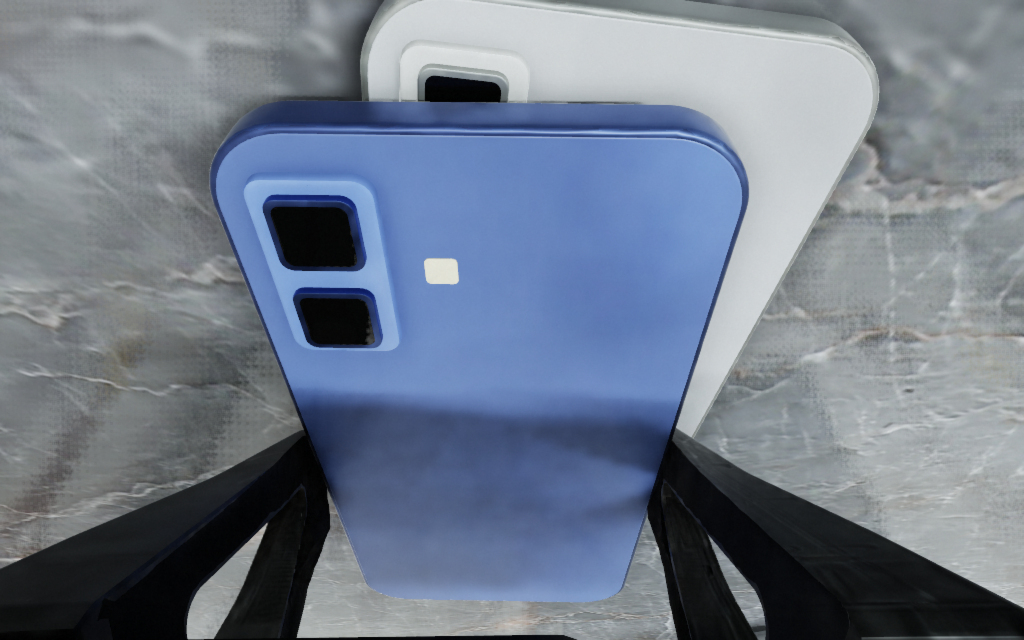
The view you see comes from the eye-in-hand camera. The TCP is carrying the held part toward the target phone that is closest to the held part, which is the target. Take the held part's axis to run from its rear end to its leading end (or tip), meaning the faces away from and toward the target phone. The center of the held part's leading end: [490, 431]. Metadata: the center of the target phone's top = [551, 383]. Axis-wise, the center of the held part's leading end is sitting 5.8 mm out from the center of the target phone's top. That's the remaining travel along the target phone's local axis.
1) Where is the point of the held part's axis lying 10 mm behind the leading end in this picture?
[488, 473]
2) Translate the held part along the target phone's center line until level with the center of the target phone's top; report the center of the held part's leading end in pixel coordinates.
[491, 409]
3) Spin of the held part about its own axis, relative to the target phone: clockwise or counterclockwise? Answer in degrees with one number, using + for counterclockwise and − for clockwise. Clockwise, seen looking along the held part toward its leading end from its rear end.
6
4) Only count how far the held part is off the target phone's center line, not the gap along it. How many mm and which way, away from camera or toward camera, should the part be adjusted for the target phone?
9 mm toward the camera.
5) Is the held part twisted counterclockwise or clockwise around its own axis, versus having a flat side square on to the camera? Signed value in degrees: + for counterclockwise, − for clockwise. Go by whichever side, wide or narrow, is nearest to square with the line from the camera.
3
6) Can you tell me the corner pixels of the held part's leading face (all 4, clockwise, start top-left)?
[200, 95], [759, 101], [617, 578], [374, 574]
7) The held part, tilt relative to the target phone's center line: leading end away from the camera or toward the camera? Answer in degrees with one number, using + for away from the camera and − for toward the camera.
0
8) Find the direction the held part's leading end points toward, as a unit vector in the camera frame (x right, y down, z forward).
[0.02, -0.71, 0.70]
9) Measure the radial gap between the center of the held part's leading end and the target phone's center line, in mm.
16 mm
